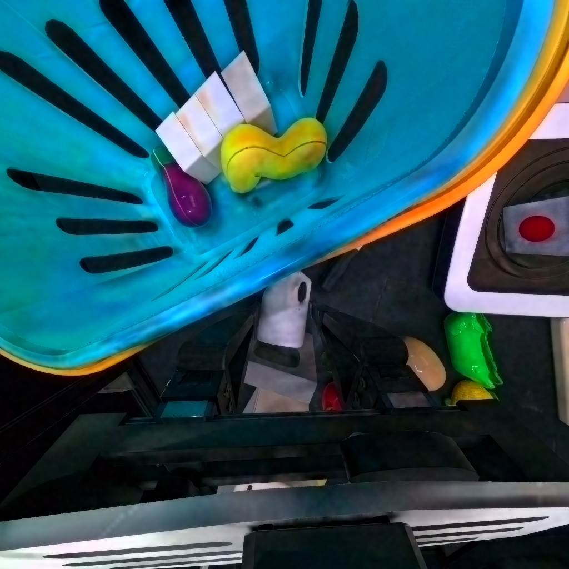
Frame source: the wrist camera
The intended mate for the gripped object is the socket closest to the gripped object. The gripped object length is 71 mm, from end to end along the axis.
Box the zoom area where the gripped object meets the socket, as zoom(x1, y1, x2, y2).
zoom(200, 240, 360, 400)
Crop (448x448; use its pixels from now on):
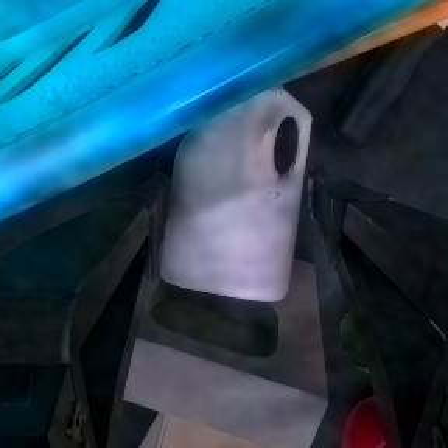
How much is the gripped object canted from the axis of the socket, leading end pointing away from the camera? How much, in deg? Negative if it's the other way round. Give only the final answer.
-12
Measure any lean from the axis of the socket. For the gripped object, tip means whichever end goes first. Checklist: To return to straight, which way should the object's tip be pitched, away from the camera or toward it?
The tip should be pitched 12° away from the camera.
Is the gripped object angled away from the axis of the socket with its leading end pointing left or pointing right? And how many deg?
right, 10°
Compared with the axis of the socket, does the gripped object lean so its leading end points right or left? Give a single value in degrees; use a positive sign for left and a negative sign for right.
-10
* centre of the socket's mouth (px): (216, 311)
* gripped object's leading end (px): (224, 280)
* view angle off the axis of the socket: 54°
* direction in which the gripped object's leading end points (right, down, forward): [-0.13, 0.99, 0.04]
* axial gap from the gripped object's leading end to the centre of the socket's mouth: 12.6 mm
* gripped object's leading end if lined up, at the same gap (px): (226, 280)
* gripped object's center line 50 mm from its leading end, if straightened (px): (269, 140)
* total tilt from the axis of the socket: 15°
